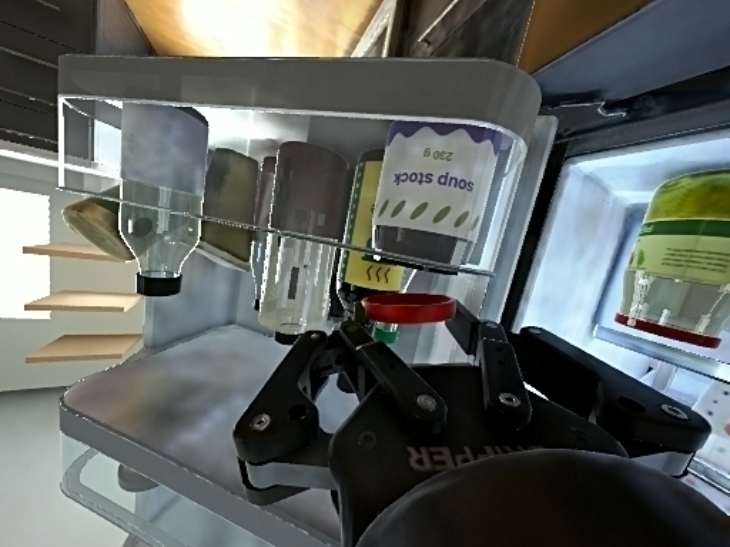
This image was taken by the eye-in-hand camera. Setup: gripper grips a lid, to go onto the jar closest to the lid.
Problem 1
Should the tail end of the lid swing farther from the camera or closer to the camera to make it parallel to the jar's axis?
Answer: Farther
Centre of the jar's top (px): (414, 266)
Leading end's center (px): (406, 298)
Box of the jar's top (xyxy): [374, 257, 456, 276]
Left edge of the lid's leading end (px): (362, 298)
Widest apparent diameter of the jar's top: 84 px
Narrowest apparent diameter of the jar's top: 6 px
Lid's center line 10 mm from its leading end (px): (407, 312)
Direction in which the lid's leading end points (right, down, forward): [-0.03, -1.00, -0.02]
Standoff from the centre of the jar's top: 23.5 mm
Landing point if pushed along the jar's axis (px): (414, 266)
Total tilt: 15 degrees
